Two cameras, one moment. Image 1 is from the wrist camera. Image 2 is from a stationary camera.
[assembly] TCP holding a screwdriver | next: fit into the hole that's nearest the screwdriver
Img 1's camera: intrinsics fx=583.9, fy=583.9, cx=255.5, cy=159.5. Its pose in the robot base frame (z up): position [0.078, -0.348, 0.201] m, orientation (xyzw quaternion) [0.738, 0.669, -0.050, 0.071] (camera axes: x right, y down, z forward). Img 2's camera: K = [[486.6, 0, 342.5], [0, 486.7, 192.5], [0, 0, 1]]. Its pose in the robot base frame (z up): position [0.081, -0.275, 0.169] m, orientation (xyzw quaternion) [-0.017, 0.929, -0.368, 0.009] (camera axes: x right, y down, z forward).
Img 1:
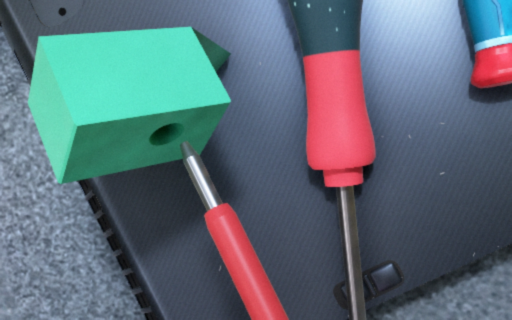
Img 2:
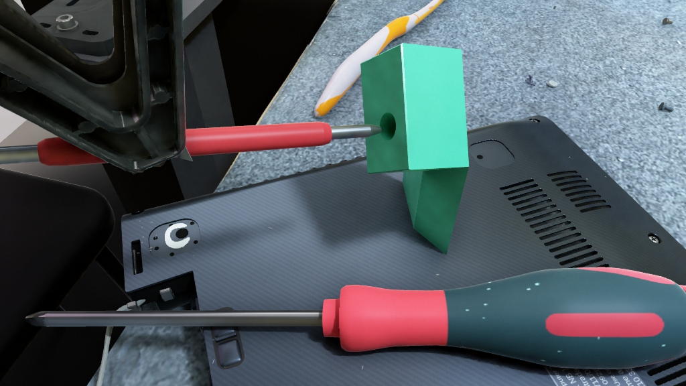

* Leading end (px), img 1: [183, 143]
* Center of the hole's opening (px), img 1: [166, 134]
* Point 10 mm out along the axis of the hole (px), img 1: [184, 171]
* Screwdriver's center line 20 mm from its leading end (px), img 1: [223, 224]
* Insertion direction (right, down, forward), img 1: [-0.44, -0.82, 0.37]
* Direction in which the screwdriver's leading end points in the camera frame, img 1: [-0.45, -0.85, 0.28]
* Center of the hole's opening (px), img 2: [387, 126]
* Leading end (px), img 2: [380, 129]
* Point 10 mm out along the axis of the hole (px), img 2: [359, 126]
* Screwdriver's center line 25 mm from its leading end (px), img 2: [298, 135]
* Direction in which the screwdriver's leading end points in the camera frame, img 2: [0.90, -0.11, 0.42]
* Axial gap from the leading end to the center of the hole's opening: 4.6 mm
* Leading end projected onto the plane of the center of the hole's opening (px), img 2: [393, 129]
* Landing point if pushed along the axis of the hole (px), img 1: [175, 126]
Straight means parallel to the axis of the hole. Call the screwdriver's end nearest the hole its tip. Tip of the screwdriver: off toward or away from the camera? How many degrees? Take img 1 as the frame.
Toward, 5°
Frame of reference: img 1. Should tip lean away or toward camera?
away
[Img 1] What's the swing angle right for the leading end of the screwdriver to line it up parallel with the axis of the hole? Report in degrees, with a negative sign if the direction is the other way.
0
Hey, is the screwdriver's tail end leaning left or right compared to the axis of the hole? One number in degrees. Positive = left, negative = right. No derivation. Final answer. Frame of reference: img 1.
0
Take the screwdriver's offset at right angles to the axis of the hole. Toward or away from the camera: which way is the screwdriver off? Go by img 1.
Toward the camera
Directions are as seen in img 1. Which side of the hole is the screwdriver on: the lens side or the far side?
the lens side
